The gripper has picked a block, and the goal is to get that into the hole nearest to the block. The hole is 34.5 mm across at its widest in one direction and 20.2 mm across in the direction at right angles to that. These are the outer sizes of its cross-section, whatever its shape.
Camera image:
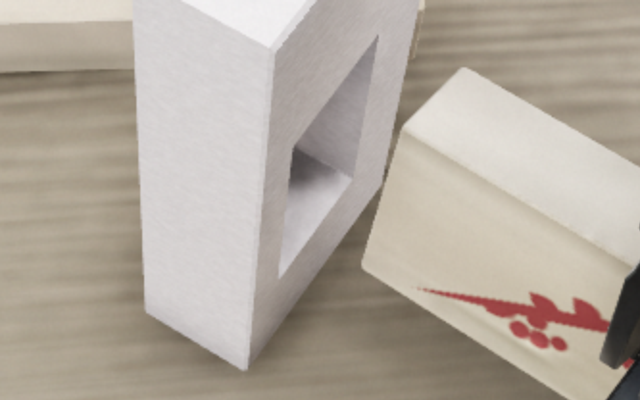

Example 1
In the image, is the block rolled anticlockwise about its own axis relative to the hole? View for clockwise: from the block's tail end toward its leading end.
no

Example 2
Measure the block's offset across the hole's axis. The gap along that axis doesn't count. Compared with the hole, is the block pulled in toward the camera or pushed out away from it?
Pushed out

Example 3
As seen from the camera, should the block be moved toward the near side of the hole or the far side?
near

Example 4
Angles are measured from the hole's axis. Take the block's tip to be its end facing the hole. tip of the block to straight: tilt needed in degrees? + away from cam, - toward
-3°
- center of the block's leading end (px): (408, 170)
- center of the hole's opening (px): (325, 164)
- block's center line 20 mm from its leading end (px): (535, 247)
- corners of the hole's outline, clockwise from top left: (379, 32), (353, 178), (277, 281), (292, 147)
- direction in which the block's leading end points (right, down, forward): [-0.79, -0.54, 0.29]
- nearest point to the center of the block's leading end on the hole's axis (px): (382, 196)
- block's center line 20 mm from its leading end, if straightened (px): (539, 242)
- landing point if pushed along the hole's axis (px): (351, 138)
